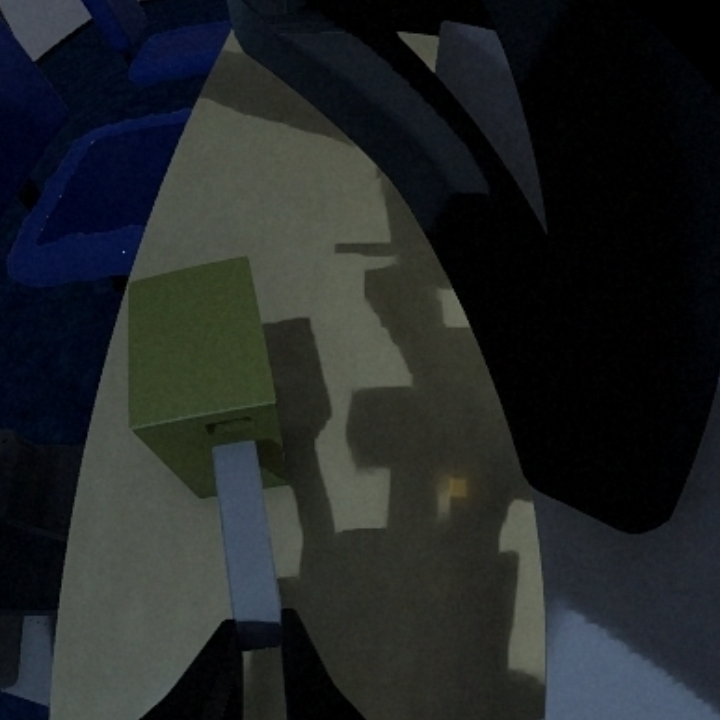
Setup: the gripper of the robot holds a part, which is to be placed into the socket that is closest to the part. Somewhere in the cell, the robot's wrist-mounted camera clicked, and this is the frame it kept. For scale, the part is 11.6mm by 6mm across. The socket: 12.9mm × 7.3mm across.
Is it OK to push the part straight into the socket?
No. Swing the part's rear end 7° further from the camera, pivoting on its leading end. Twist it 3° anticlockwise, as seen from its rear end. Move the part 2.8 mm nearer to the camera. Then slide it straight in.
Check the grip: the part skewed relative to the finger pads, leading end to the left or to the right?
left
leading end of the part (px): [234, 448]
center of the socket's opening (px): [229, 425]
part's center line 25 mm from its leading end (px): [246, 536]
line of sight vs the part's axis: 62°
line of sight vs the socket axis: 66°
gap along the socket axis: 5.6 mm
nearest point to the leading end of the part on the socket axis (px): [232, 444]
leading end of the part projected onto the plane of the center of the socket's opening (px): [231, 429]
